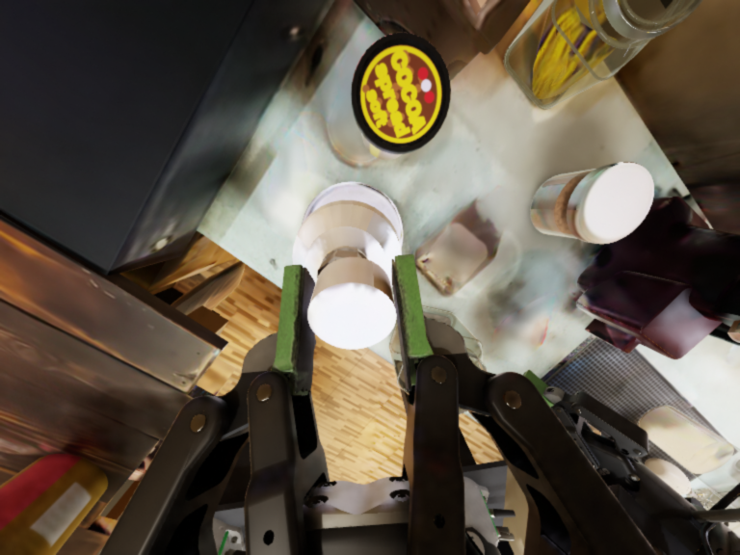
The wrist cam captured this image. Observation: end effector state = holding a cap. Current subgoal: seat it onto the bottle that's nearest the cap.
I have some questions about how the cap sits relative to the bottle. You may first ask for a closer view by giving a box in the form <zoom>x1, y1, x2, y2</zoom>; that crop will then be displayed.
<zoom>280, 200, 430, 350</zoom>
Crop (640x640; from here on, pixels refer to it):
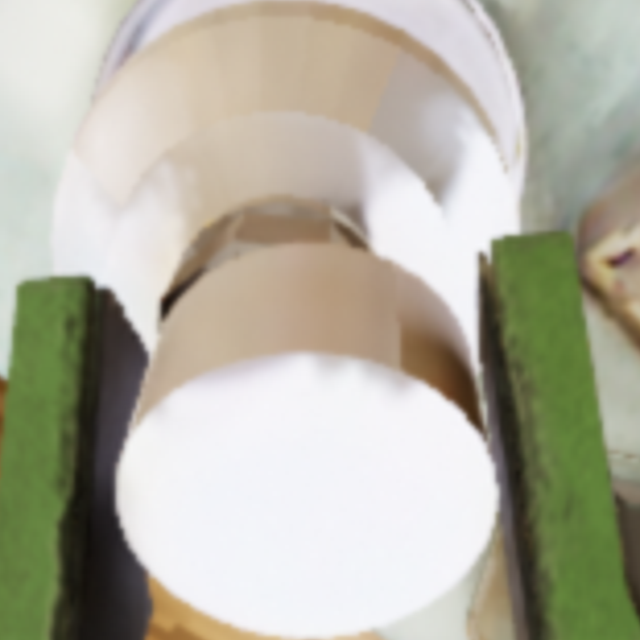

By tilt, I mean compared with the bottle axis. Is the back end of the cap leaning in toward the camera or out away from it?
away

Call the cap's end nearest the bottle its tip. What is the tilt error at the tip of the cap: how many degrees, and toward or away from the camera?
16° toward the camera
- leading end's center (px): (314, 384)
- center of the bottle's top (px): (273, 356)
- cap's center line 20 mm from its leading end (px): (307, 522)
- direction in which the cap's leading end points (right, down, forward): [-0.03, -0.54, 0.84]
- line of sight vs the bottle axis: 19°
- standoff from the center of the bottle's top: 9.4 mm
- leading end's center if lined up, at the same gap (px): (268, 386)
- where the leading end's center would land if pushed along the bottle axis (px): (315, 354)
